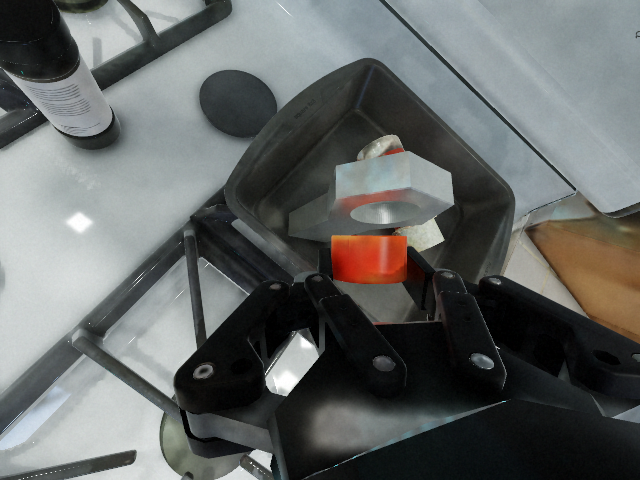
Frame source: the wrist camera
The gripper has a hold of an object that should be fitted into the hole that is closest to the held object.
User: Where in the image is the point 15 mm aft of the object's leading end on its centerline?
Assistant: (368,261)
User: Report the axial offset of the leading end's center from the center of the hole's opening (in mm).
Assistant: 18.1
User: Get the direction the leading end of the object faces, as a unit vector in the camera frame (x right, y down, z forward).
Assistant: [0.01, -1.00, -0.02]
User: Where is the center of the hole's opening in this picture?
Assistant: (384,213)
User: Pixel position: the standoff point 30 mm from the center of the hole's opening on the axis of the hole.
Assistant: (386,260)
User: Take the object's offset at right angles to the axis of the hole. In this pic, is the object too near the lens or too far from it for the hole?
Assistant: Too near
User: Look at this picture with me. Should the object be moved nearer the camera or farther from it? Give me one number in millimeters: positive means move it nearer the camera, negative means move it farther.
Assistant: -15.4 mm
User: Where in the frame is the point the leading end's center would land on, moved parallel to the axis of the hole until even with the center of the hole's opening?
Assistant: (367,206)
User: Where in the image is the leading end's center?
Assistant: (368,235)
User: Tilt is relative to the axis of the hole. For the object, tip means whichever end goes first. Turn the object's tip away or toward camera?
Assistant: away
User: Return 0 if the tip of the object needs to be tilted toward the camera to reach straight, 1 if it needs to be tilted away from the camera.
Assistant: 1
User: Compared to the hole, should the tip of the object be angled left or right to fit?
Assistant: Left.
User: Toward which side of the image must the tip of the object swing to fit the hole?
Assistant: Left
